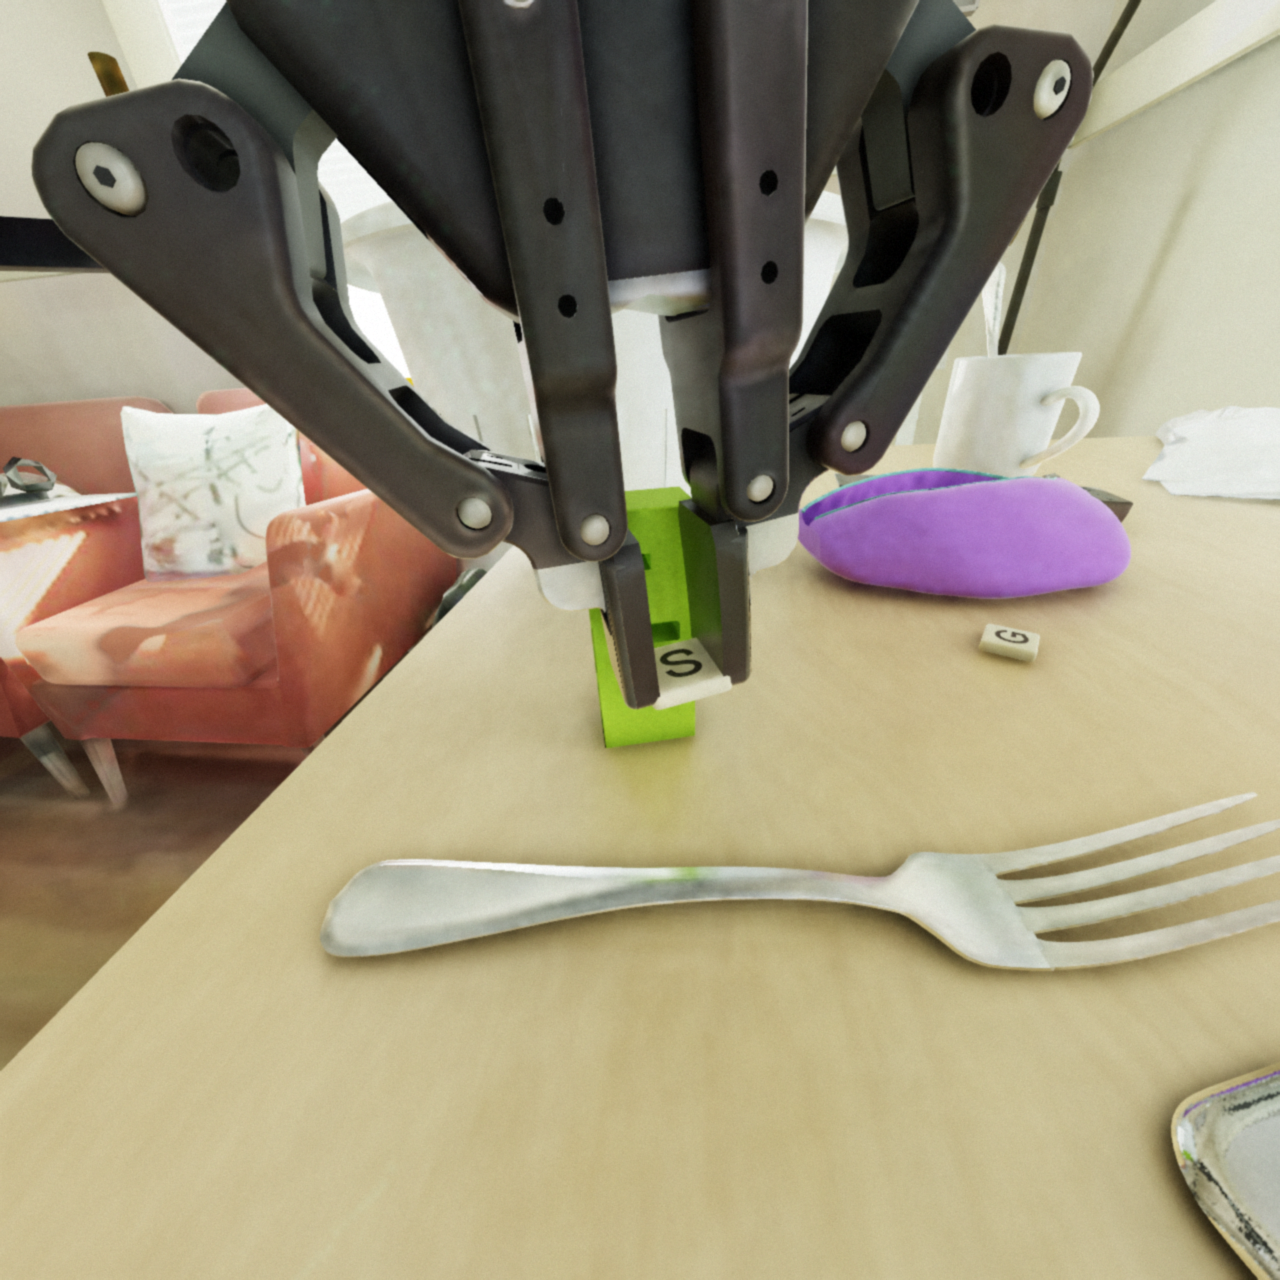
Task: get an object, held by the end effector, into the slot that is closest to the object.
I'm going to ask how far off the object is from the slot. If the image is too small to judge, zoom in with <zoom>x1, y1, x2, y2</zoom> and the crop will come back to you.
<zoom>520, 500, 720, 700</zoom>
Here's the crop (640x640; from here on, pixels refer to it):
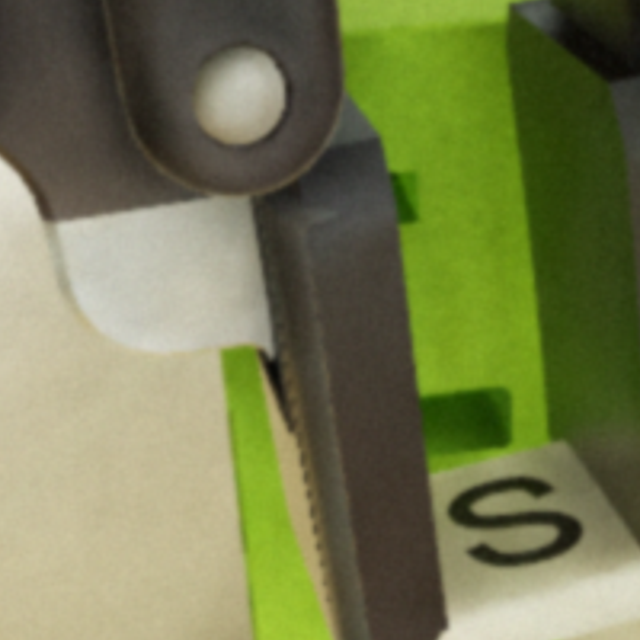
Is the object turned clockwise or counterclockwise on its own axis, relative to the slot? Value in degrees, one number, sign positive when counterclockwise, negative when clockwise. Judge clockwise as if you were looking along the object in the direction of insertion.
6
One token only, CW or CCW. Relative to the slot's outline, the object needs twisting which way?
CW
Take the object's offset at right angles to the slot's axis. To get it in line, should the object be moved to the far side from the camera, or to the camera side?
To the far side from the camera, 4.9 mm.
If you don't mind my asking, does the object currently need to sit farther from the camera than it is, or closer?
farther
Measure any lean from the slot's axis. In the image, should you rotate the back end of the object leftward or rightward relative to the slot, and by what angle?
Leftward, 4°
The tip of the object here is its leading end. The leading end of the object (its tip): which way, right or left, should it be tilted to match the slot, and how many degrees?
Right, 4°
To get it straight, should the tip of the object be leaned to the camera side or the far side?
Lean it 2° to the far side.
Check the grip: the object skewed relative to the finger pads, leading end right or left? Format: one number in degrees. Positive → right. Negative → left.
0
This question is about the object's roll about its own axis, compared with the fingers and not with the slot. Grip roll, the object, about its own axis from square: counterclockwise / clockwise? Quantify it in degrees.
1° counterclockwise
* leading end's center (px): (479, 482)
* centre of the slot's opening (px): (403, 429)
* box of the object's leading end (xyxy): [360, 427, 592, 536]
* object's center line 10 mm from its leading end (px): (517, 550)
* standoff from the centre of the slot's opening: 20.3 mm
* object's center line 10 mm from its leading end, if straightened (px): (507, 551)
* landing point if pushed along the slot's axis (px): (433, 368)
